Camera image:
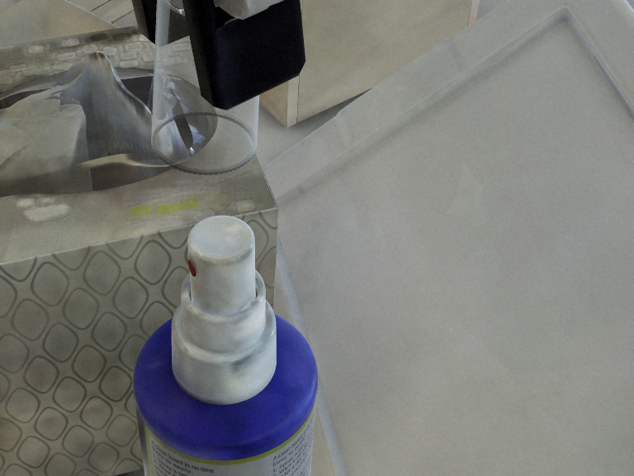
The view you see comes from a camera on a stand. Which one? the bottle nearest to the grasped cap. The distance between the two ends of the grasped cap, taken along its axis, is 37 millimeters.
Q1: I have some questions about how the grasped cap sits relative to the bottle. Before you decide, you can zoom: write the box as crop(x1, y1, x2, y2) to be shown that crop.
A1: crop(30, 60, 320, 350)
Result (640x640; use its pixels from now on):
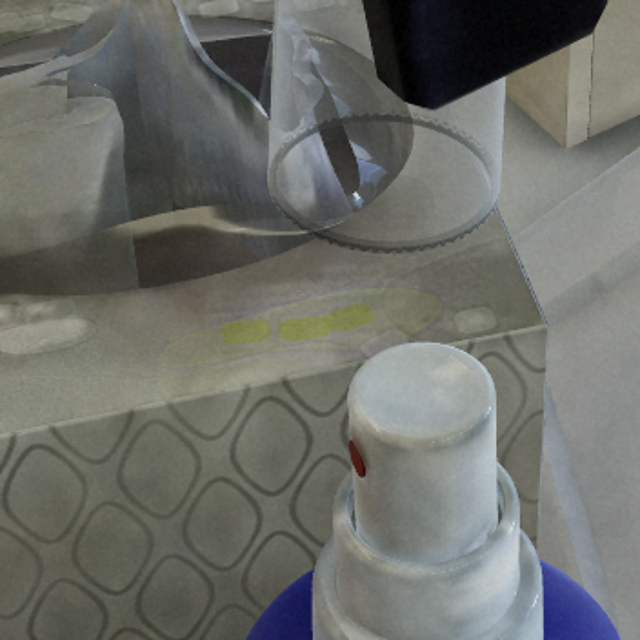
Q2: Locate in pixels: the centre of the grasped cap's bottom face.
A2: (384, 182)
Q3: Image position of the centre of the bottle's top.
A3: (421, 389)
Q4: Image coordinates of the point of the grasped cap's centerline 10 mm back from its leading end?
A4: (388, 98)
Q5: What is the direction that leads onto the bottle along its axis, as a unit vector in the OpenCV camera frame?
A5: [-0.04, 0.70, 0.72]
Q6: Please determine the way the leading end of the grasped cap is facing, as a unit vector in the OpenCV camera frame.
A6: [-0.10, 0.75, 0.65]
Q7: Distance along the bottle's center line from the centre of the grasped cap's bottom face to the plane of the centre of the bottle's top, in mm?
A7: 29.6 mm
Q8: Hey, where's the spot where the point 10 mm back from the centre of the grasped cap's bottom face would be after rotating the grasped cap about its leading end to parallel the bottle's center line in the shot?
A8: (381, 103)
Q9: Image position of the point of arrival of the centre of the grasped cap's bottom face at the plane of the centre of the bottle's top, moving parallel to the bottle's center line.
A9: (394, 389)
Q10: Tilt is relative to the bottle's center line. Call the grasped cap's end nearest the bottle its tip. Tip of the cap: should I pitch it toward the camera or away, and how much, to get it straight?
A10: Away, 5°
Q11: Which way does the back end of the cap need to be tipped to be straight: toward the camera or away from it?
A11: The back end needs to be tipped toward the camera.
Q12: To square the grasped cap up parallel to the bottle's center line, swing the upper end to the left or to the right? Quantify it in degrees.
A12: left, 4°
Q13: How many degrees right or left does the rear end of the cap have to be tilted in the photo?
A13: 4° left.
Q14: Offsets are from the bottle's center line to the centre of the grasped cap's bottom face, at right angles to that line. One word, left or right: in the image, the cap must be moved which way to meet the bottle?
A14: right
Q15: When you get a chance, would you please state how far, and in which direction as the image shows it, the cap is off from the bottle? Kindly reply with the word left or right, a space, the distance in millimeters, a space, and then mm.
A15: left 3.0 mm
